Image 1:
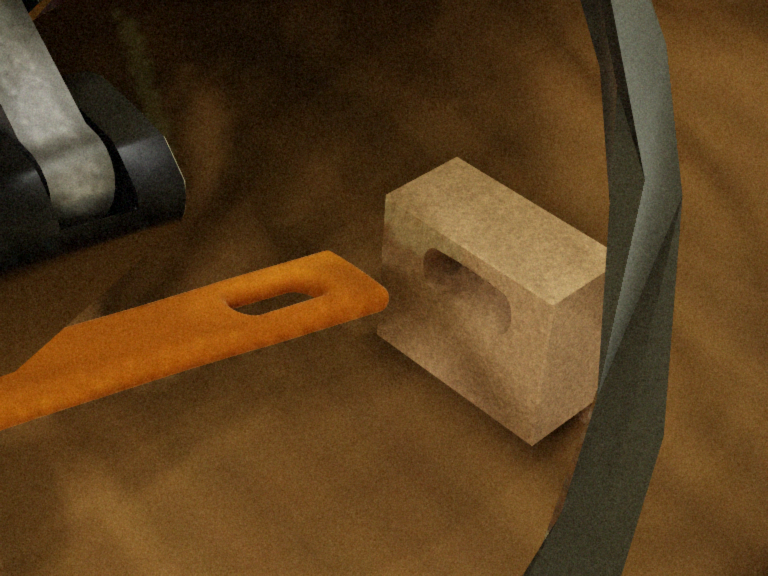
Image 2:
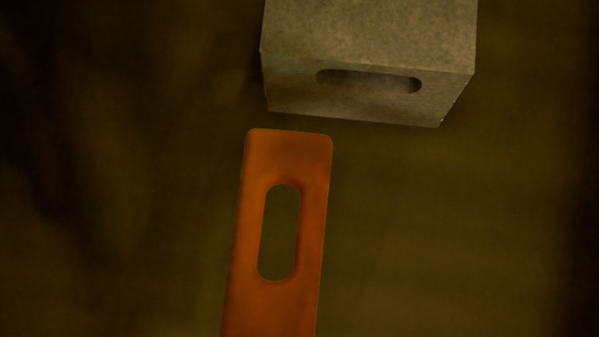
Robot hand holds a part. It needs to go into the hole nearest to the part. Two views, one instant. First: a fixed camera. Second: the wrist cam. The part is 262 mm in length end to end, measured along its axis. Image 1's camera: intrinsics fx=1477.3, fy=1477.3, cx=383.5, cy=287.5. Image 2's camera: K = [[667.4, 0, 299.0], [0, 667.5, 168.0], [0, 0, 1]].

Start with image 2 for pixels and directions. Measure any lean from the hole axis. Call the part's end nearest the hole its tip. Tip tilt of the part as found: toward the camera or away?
As found, the tip is tilted 16° away from the camera.
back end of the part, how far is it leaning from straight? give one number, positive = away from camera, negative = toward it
-16°
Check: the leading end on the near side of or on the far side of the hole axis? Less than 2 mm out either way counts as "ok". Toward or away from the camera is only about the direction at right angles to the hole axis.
ok
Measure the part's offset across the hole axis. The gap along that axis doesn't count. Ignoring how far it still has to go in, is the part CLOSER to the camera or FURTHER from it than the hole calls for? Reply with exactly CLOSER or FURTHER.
CLOSER
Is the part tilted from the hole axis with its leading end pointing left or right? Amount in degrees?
1° left
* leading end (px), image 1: (359, 278)
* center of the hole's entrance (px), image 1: (466, 289)
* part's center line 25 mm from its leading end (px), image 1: (283, 299)
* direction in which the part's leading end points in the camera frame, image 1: [0.67, -0.20, 0.72]
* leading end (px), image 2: (289, 133)
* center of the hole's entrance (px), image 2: (368, 81)
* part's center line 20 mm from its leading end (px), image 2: (282, 201)
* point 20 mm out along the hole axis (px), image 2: (362, 153)
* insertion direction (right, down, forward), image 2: [0.10, -0.96, 0.24]
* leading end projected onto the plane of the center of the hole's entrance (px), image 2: (296, 73)
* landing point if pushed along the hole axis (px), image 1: (409, 249)
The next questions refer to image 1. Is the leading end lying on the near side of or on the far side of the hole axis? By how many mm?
12 mm to the far side
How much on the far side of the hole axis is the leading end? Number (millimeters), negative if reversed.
12
